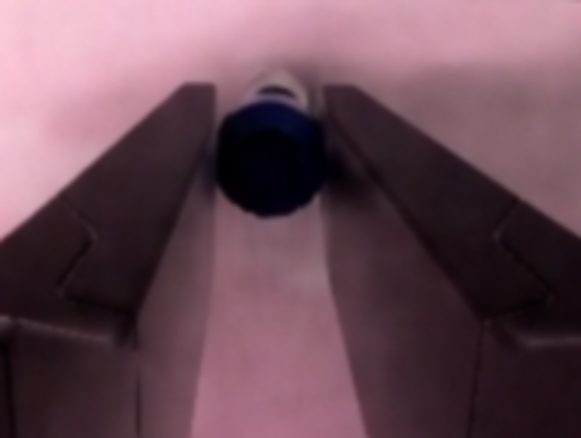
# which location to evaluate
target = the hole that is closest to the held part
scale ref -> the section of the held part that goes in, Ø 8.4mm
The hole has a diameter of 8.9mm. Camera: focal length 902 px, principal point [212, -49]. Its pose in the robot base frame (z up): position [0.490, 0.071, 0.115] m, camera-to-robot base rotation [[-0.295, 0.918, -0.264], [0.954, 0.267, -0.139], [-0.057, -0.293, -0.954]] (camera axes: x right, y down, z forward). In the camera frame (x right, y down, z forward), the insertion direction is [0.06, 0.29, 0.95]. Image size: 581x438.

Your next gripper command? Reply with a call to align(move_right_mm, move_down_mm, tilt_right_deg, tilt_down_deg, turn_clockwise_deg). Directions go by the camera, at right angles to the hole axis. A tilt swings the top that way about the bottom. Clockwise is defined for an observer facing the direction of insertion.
align(0.5, -2.5, 1, -15, 0)
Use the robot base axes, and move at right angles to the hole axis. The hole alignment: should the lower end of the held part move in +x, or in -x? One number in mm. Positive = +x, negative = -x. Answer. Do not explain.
-2.5
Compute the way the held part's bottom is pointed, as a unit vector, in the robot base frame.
[-0.25, -0.06, -0.97]
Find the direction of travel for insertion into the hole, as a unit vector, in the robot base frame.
[0.00, 0.00, -1.00]
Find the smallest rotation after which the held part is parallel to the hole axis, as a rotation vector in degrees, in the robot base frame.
[3, -14, 0]
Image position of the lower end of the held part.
[272, 118]
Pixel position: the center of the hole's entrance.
[275, 102]
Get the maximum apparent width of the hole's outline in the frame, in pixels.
63 px
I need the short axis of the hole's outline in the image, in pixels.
62 px
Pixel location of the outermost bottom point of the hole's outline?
[276, 134]
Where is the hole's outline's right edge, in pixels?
[307, 102]
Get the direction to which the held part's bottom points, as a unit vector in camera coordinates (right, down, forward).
[0.07, 0.04, 1.00]
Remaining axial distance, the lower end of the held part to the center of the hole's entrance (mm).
Hard to tell from nearly end-on: roughly 0 to 4 mm. A look from the side would help.
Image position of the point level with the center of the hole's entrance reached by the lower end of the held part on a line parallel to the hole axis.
[272, 120]
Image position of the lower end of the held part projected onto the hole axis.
[275, 100]
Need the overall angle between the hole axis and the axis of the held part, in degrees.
15 deg
